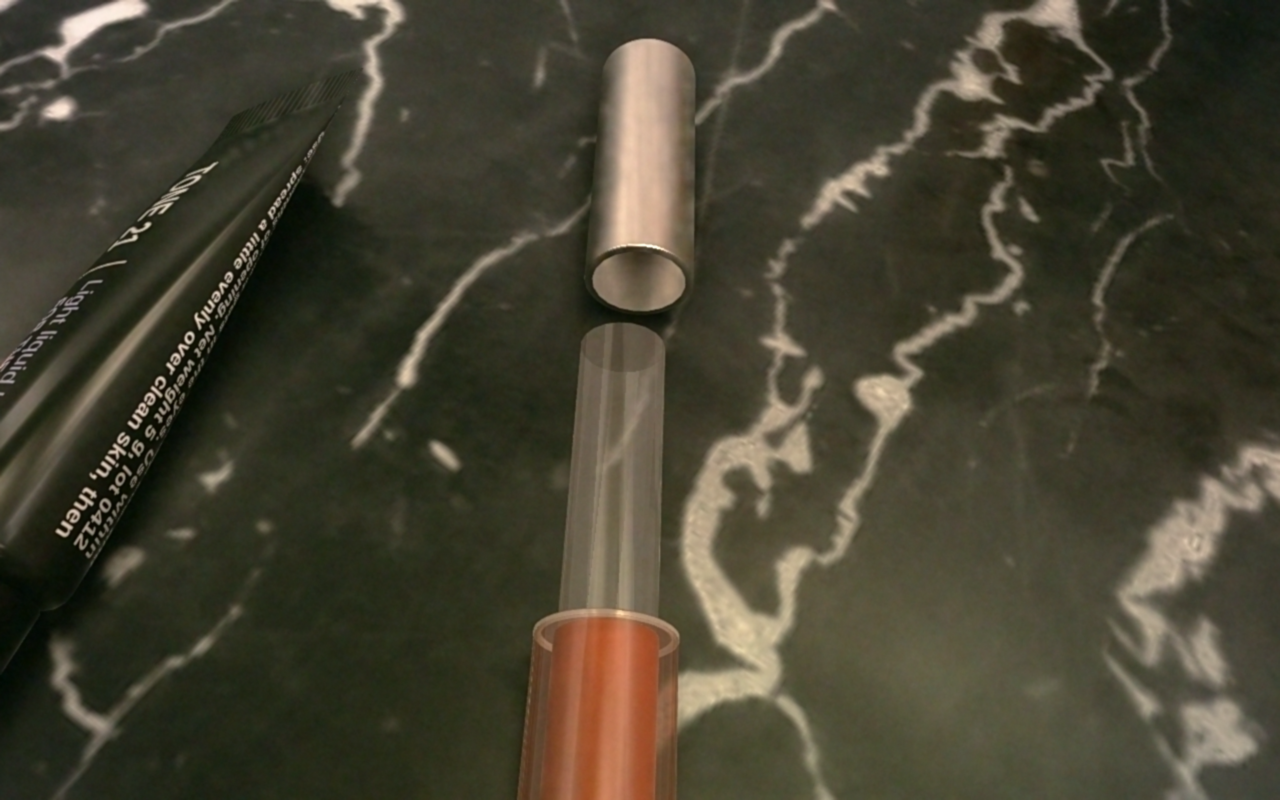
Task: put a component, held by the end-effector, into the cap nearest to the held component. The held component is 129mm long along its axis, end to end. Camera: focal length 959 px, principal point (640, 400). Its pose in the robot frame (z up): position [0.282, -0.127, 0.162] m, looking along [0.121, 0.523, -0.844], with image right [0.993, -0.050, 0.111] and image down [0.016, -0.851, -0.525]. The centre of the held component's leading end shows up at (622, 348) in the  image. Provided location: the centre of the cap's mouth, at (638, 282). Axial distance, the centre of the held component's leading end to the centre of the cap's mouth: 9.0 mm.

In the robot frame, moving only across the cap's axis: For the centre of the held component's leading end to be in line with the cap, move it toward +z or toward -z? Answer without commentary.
+z
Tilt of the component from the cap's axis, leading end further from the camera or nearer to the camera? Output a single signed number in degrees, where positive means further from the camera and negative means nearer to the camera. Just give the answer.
+1
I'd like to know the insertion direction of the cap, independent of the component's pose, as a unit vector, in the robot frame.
[0.09, 1.00, 0.00]
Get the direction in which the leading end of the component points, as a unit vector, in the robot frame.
[0.09, 1.00, -0.01]
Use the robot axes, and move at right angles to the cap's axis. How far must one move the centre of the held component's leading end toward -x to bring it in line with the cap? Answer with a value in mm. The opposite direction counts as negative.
-1.4
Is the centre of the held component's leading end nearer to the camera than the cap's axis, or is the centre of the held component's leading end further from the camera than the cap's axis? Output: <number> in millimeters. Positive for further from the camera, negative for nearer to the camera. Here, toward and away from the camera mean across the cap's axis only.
+1.9
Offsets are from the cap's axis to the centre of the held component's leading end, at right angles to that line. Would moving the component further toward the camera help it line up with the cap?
Yes
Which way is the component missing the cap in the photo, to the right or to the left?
It's missing it to the left.
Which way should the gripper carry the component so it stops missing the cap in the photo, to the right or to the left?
It should carry it to the right.
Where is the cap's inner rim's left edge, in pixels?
(592, 279)
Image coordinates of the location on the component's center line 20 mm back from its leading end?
(614, 490)
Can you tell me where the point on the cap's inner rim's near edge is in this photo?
(640, 251)
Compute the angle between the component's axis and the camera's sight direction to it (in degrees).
54
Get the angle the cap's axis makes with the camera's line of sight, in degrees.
51
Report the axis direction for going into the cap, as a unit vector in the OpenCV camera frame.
[0.04, -0.85, 0.53]
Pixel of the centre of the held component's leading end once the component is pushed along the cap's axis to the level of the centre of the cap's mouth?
(626, 291)
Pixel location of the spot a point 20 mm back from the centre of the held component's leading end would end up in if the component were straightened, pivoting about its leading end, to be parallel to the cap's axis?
(614, 492)
